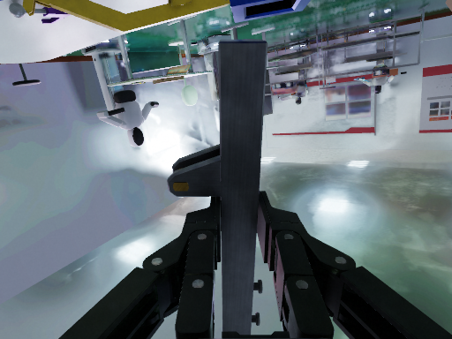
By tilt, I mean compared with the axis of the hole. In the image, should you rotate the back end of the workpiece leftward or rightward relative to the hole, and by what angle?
Rightward, 9°
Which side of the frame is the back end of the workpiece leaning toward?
Left
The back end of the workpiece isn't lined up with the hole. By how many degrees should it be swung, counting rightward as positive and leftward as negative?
+9°
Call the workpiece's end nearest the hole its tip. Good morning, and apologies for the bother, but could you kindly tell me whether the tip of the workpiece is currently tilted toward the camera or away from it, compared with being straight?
Toward
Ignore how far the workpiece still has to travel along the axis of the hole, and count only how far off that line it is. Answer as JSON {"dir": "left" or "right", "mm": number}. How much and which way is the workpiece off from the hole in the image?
{"dir": "left", "mm": 13}
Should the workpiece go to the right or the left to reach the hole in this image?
The right
